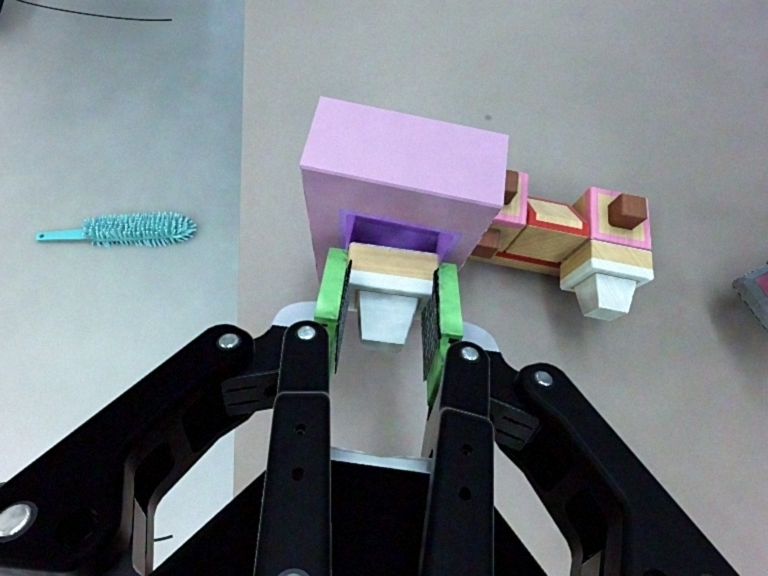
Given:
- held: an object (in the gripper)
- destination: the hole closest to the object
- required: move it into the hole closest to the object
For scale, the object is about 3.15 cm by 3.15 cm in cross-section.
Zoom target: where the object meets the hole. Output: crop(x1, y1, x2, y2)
crop(250, 200, 480, 430)
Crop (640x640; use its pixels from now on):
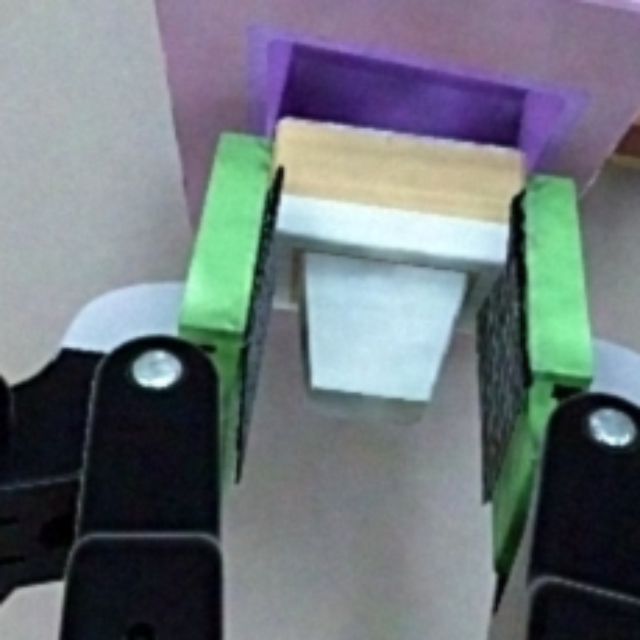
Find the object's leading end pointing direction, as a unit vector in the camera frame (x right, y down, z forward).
[0.11, -0.93, 0.35]
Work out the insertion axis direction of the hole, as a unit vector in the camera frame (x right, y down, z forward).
[0.17, -0.92, 0.36]
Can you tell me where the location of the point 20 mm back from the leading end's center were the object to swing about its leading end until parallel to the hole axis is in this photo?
(366, 317)
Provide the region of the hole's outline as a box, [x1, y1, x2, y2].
[266, 37, 569, 213]
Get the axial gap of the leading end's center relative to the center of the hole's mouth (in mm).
5
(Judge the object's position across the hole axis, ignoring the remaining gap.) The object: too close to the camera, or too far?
Too far
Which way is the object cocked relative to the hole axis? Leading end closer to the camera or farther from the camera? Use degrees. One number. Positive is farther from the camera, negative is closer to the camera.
-1
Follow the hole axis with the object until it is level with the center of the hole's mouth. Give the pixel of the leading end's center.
(397, 146)
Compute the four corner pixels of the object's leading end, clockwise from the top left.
(277, 112), (529, 147), (484, 235), (277, 207)
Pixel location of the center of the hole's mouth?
(401, 135)
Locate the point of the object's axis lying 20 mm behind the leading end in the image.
(375, 319)
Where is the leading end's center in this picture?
(391, 180)
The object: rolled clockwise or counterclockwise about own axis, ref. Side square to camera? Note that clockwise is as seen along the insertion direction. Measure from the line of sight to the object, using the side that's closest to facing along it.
clockwise
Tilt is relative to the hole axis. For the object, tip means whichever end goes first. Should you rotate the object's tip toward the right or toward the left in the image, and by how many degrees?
Toward the right, 4°
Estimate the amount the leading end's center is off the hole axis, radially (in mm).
3
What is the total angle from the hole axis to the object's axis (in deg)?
4
